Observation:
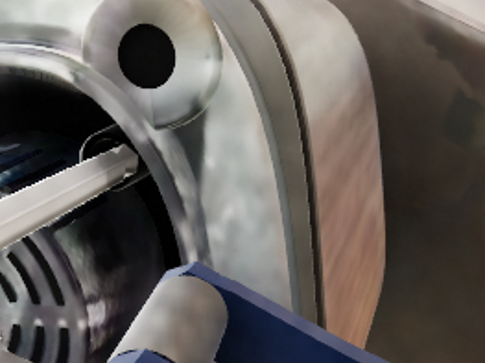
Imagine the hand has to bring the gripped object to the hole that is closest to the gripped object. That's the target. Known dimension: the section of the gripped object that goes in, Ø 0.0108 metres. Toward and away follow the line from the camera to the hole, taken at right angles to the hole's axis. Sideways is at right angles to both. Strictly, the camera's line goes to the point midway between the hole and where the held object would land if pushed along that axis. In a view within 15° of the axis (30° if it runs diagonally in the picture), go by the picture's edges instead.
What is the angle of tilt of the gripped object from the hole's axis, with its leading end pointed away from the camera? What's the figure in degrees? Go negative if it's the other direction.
+8
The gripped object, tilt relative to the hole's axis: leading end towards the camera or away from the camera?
away
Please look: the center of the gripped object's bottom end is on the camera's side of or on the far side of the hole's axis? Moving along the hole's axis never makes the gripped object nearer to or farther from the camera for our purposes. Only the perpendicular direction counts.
camera's side
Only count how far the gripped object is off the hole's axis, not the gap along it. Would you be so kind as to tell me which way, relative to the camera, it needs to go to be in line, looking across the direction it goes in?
Away from the camera
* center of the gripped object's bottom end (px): (127, 159)
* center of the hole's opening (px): (106, 162)
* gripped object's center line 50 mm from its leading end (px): (64, 191)
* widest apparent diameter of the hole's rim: 47 px
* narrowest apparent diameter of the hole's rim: 40 px
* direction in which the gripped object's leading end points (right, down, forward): [0.38, -0.19, 0.91]
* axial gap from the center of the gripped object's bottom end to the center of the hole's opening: 1.7 mm
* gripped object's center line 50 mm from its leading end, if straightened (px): (44, 202)
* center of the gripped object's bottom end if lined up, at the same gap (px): (104, 163)
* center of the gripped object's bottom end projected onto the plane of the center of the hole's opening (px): (129, 158)
